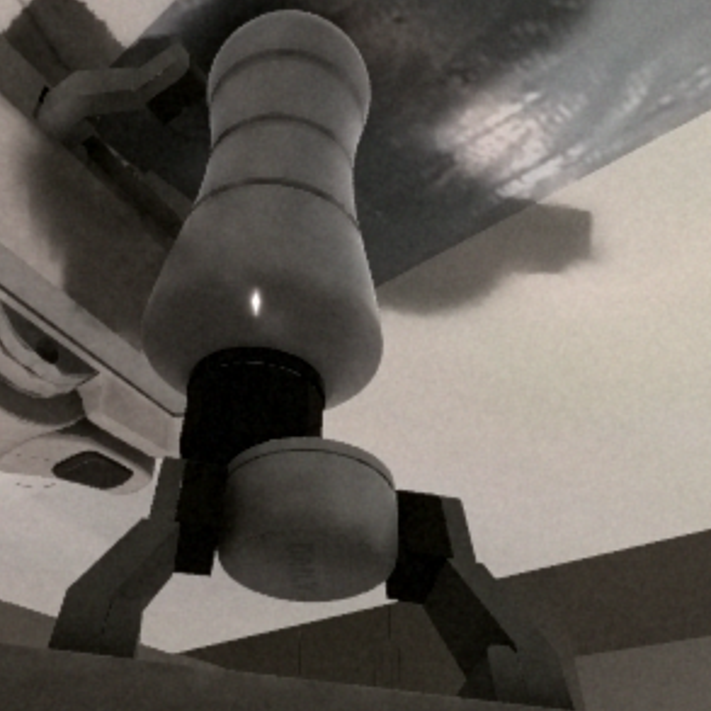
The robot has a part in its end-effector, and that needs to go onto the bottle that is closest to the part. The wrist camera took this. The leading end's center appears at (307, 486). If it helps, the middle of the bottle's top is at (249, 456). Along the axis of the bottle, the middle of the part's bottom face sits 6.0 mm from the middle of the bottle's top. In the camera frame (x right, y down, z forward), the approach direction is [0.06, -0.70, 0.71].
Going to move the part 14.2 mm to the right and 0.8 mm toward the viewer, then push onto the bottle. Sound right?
No. That move goes the wrong way. Swing the part's tail end 5° away from the viewer, pivoting on its leading end. Shift the part 14.2 mm to the left and 0.8 mm toward the viewer. Then guide it straight on.
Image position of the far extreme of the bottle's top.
(249, 489)
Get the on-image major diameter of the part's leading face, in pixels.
173
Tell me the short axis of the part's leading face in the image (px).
94
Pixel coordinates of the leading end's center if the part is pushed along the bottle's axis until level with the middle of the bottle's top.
(308, 462)
